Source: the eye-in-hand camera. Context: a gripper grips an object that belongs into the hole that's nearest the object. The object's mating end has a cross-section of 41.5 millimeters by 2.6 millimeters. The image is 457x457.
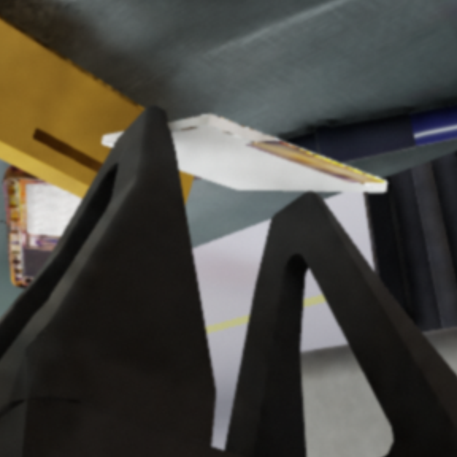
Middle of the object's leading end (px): (172, 163)
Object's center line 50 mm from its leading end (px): (281, 160)

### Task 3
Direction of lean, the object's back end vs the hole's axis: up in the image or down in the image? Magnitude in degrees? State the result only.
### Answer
Up, 1°

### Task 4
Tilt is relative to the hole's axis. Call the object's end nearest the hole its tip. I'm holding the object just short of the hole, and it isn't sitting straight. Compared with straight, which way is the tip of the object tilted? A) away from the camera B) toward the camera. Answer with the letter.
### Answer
A
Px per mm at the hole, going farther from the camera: 2.7
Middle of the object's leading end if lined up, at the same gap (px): (172, 162)
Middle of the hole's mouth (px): (90, 162)
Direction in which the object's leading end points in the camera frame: [-0.44, 0.06, 0.89]
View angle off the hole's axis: 35°

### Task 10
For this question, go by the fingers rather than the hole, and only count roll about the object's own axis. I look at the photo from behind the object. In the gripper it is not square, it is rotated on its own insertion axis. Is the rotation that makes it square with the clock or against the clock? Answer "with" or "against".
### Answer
with

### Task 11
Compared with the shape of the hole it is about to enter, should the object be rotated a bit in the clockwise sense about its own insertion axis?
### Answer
Yes
